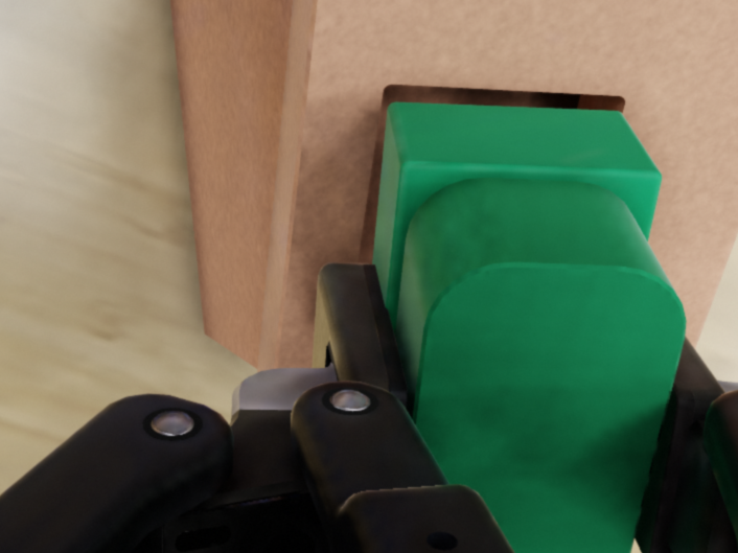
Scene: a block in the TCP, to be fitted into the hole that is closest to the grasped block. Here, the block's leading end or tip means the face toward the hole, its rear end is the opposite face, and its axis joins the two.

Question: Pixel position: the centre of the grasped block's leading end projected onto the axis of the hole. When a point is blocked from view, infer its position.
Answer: [475, 318]
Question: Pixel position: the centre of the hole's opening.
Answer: [465, 282]
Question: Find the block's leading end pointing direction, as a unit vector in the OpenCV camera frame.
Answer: [0.01, -0.48, 0.88]
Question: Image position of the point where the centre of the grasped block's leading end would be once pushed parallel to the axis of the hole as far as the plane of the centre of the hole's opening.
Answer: [465, 272]
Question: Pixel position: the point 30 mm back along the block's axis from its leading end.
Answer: [512, 439]
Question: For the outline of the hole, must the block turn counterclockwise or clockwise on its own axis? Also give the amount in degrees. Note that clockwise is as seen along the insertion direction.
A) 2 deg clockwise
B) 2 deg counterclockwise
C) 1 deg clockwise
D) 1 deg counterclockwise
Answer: A
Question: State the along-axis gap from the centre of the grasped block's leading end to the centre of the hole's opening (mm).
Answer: 9 mm
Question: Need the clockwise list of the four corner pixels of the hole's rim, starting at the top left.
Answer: [384, 83], [627, 96], [530, 441], [332, 434]
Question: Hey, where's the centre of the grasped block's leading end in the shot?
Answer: [476, 308]
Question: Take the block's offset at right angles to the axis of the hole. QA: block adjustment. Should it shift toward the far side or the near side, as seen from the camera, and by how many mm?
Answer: Far side, 2 mm
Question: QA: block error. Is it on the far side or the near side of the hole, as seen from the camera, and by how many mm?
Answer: Near side, 2 mm
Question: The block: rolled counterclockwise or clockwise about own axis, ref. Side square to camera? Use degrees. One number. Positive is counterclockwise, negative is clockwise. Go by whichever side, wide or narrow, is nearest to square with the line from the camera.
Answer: -20
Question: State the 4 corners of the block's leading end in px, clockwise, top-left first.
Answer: [387, 101], [624, 110], [549, 482], [351, 475]
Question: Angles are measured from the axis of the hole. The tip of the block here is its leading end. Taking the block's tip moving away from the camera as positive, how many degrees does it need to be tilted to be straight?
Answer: -7°
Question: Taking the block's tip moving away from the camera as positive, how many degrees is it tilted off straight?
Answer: 7°
